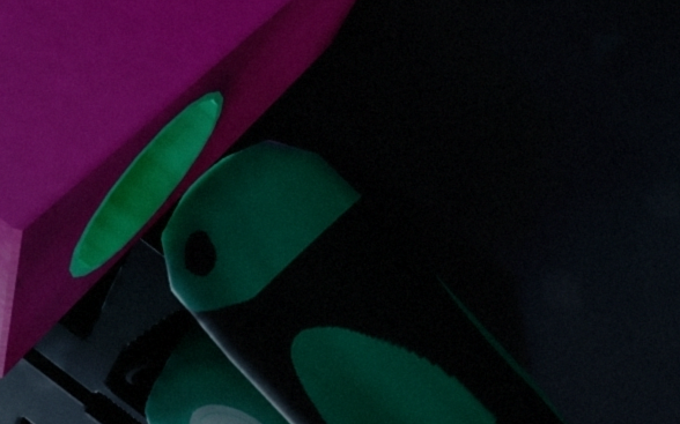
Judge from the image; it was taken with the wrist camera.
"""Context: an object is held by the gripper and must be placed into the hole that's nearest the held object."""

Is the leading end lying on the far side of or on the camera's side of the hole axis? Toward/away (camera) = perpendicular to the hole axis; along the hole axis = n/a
Camera's side

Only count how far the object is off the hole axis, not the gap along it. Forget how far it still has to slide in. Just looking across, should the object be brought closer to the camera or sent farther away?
farther away

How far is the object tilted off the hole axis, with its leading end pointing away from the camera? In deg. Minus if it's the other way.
1

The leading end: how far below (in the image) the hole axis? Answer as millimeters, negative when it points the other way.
-5.1
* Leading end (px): [207, 179]
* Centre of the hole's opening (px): [151, 184]
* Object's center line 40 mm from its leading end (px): [408, 394]
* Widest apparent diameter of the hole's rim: 213 px
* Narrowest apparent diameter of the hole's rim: 45 px
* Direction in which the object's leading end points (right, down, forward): [-0.69, -0.72, 0.06]
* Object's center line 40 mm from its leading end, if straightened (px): [440, 355]
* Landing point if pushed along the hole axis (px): [172, 153]
